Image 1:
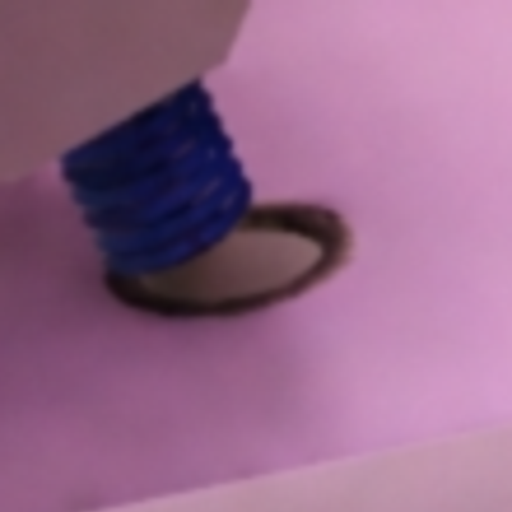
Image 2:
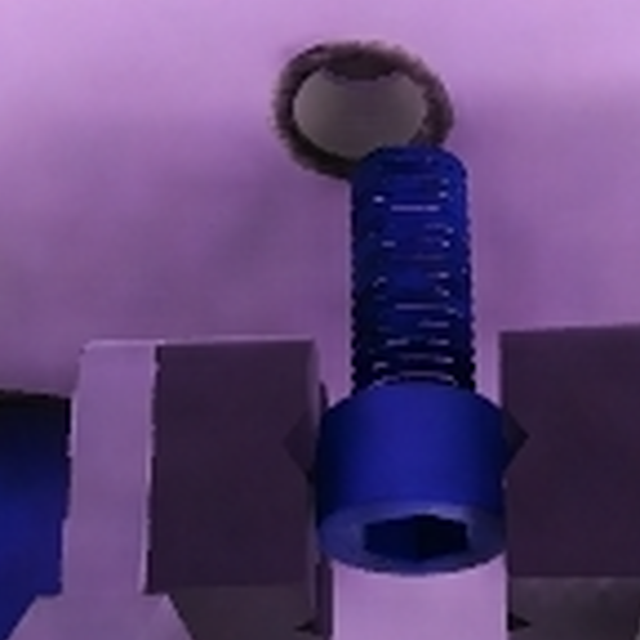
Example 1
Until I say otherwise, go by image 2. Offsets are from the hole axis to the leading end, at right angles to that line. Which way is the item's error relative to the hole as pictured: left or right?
Right

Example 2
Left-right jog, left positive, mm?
3.5 mm

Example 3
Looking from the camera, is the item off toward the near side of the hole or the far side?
Far side

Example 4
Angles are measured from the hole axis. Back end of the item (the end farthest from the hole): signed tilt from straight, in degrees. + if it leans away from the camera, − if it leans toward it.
13.4°

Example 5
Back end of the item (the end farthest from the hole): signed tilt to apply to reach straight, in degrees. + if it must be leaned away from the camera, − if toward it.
-13.4°
